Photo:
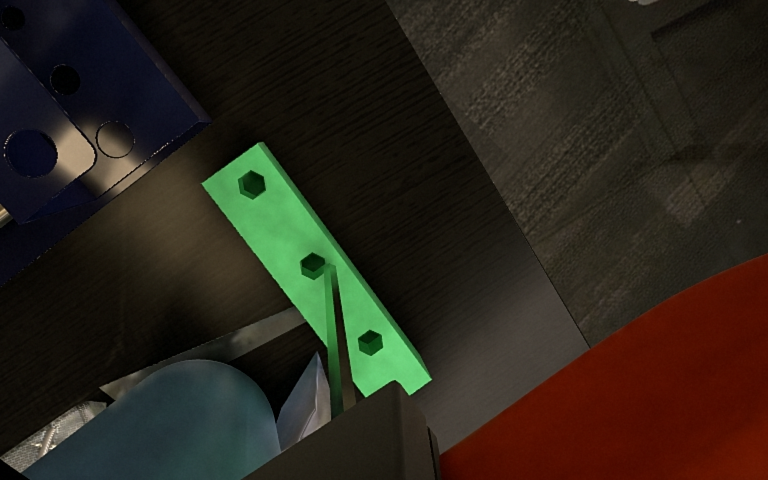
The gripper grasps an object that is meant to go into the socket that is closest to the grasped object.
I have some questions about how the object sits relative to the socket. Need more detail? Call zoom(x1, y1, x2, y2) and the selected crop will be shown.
zoom(270, 220, 390, 340)
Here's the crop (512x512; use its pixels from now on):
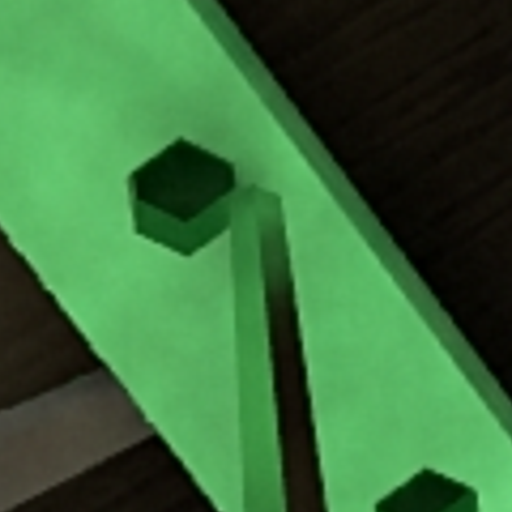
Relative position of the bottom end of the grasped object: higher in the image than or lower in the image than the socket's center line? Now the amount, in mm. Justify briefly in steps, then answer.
Leading end at [255, 212], socket at [183, 197]
Gap along the axis ≈ 0.3 mm
Pushed straight in, it lands at [255, 211]
Its miss has a component of 15.0 px toward the bottom of the picture
Scale that way ≈ 12.81 px/mm
Offset = 15.0 / 12.81 = 1.2 mm
Final answer: Lower, 1.2 mm
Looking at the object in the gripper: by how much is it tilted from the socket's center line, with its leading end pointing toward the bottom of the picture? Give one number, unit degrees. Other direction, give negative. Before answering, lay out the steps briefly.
Leading end at [255, 212]
50 mm back along its center line: [305, 355]
If it were straight, that would be at [282, 390]
The difference has a component of 34.1 px toward the top of the picture
At about 16.57 px/mm, that's 34.1 / 16.57 = 2.1 mm
Its back end leans asin(2.1 / 50) = 2° that way, so its leading end points toward the bottom of the picture
Final answer: +2
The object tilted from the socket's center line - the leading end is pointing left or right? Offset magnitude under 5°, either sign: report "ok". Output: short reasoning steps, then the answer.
Leading end at [255, 212]
50 mm back along its center line: [305, 355]
If it were straight, that would be at [282, 390]
The difference has a component of 23.0 px right
At about 17.12 px/mm, that's 23.0 / 17.12 = 1.3 mm
Its back end leans asin(1.3 / 50) = 1° that way, so its leading end points left
Final answer: ok
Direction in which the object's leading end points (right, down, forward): [-0.14, -0.12, 0.98]
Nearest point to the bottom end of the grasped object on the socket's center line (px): [183, 198]
